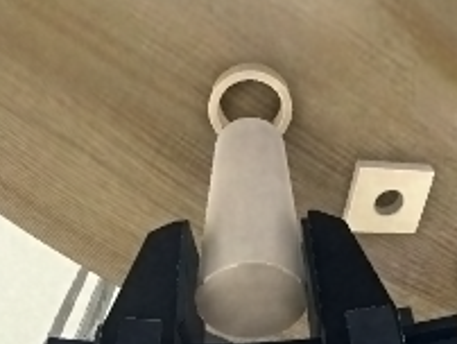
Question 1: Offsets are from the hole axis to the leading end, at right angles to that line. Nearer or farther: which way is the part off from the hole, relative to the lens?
Farther

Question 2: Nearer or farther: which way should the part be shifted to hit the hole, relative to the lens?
Nearer

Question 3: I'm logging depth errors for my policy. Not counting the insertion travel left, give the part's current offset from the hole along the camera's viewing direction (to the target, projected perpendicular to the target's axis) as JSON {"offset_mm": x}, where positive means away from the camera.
{"offset_mm": 4.0}
